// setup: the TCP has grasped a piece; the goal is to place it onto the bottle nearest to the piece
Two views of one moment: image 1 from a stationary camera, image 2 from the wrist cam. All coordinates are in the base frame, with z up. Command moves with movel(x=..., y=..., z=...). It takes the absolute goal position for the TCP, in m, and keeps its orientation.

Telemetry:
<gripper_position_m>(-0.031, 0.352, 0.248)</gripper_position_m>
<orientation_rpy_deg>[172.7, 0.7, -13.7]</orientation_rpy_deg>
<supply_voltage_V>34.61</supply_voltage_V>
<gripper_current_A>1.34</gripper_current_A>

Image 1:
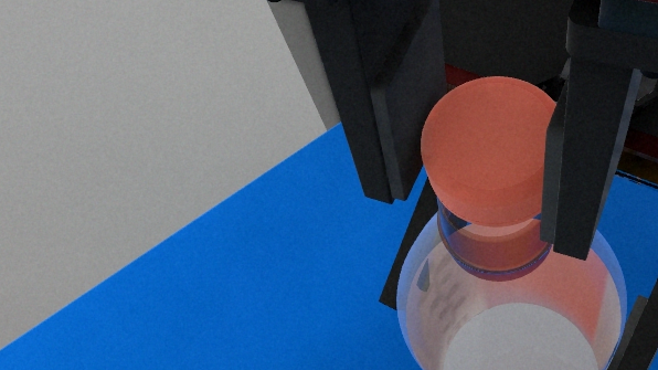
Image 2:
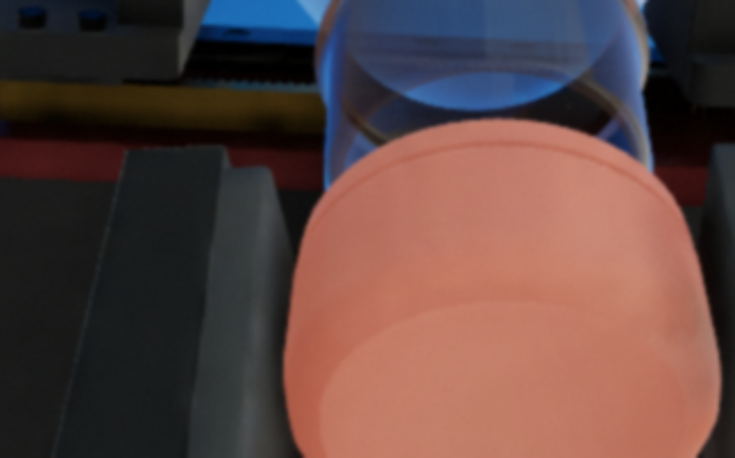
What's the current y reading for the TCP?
0.352
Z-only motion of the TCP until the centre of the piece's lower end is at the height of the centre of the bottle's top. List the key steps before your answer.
Now at (-0.031, 0.352, 0.248)
Move by (0.000, 0.000, -0.005)
x: -0.031 + 0.000 = -0.031
y: 0.352 + 0.000 = 0.352
z: 0.248 - 0.005 = 0.243
Answer: movel(x=-0.031, y=0.352, z=0.243)
